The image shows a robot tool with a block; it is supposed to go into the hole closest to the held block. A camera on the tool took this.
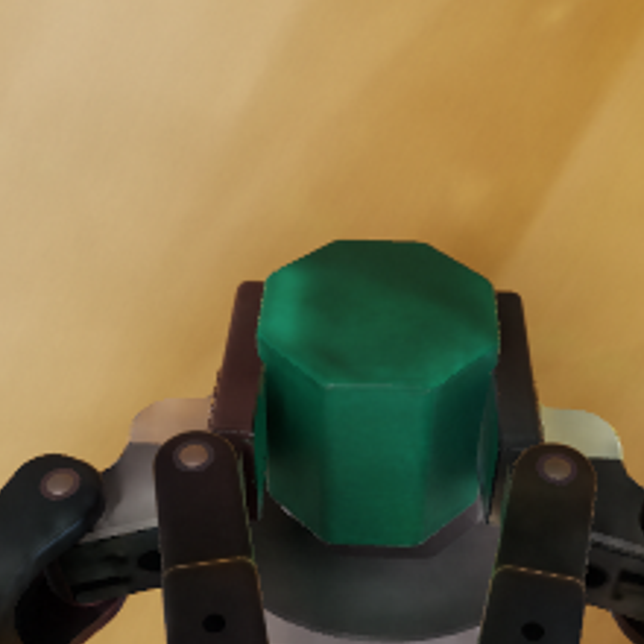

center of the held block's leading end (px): (373, 467)
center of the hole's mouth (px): (386, 476)
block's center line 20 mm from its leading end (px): (376, 386)
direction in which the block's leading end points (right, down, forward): [-0.03, 0.77, 0.64]
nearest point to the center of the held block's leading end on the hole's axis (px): (386, 461)
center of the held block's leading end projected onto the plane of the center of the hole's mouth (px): (373, 482)

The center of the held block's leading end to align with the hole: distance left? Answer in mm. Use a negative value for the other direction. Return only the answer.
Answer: -2.4

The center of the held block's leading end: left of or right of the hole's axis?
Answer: left

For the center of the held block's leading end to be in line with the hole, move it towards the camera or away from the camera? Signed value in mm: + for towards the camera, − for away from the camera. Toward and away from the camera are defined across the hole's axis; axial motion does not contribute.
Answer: -1.4

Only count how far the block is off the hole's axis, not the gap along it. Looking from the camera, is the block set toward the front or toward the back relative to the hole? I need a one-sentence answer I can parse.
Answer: It is set toward the front.
